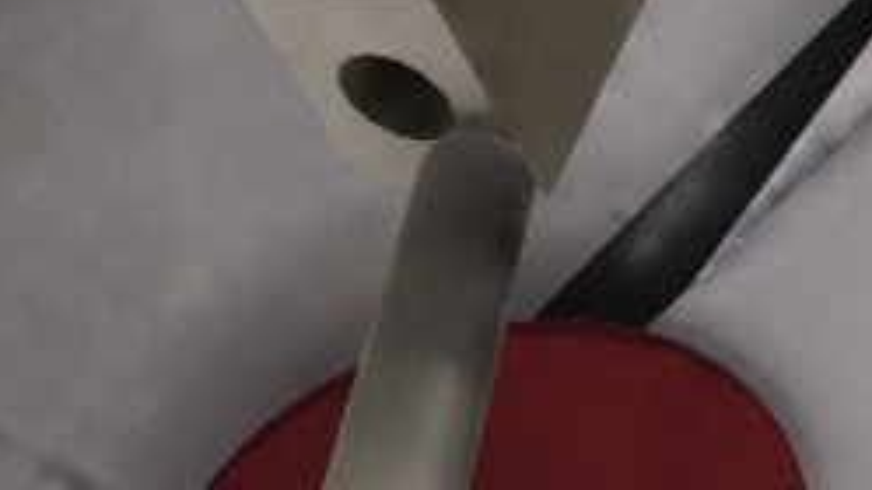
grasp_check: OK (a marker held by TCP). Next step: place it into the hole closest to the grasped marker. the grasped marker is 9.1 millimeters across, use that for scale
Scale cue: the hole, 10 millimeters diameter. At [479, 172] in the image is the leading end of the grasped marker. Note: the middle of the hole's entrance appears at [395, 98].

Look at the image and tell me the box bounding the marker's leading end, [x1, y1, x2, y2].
[421, 128, 538, 214]

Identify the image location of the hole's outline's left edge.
[338, 66]

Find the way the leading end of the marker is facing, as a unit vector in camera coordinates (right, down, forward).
[0.13, -0.57, 0.81]

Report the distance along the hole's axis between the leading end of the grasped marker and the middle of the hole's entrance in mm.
2.5 mm

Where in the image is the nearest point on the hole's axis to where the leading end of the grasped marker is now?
[381, 123]

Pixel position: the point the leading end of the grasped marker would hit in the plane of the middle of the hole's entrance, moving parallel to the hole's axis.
[492, 146]

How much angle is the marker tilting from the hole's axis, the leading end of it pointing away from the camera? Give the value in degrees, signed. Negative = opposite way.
15

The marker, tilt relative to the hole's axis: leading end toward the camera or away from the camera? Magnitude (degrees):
15° away

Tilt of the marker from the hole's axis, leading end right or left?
Left
